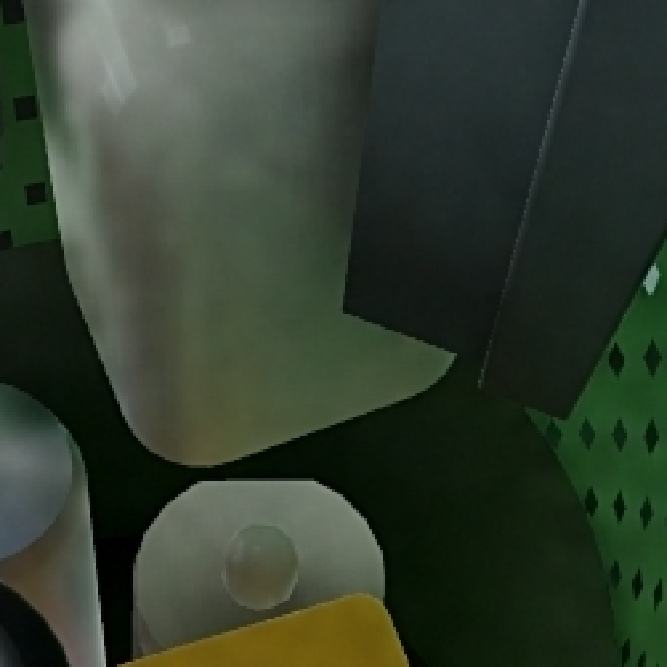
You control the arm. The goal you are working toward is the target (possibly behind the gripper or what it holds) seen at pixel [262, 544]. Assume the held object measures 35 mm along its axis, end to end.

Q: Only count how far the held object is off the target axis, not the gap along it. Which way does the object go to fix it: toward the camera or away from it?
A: Away from the camera, 1.3 mm.
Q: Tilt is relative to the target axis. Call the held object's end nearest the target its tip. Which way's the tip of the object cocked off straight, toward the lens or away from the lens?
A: Away
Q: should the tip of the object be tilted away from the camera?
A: no
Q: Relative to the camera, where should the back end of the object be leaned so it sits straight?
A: Away from the camera
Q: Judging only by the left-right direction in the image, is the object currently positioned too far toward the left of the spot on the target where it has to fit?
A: Yes
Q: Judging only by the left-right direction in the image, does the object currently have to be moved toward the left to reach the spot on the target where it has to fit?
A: No
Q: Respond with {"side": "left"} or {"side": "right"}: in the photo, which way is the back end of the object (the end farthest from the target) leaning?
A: {"side": "left"}
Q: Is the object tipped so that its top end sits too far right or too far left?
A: left
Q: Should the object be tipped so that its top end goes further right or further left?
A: right
